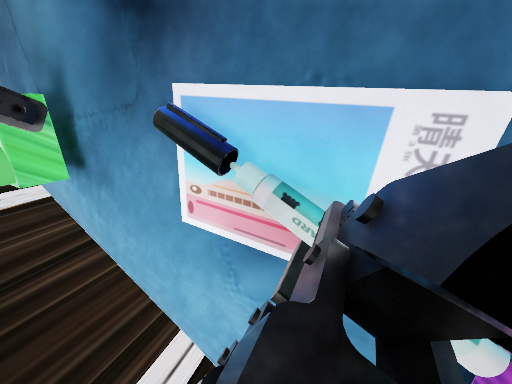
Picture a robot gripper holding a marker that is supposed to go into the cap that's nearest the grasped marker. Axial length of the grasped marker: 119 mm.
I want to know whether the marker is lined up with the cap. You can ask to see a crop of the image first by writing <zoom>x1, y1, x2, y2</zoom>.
<zoom>180, 130, 300, 250</zoom>
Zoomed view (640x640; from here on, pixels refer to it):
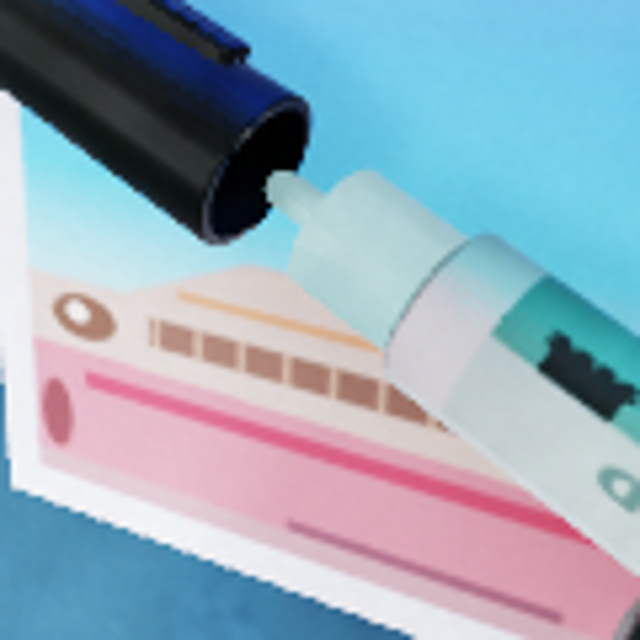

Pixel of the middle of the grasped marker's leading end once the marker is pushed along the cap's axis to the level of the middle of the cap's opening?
(261, 172)

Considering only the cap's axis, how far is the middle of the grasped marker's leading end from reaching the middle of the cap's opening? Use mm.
1 mm

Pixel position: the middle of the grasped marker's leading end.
(270, 178)

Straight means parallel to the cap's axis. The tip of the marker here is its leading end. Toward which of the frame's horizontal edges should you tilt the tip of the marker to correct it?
Toward the bottom edge

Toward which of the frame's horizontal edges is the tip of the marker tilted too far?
Toward the top edge

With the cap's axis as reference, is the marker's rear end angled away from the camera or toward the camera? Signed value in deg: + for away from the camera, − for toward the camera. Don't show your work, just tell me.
-2

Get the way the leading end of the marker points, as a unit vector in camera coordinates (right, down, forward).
[-0.77, -0.59, 0.25]

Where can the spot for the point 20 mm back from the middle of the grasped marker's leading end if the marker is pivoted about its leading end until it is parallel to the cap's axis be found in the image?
(445, 298)

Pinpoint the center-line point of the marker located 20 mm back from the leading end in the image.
(438, 304)

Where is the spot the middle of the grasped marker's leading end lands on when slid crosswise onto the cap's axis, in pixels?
(268, 180)

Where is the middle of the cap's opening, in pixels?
(259, 174)
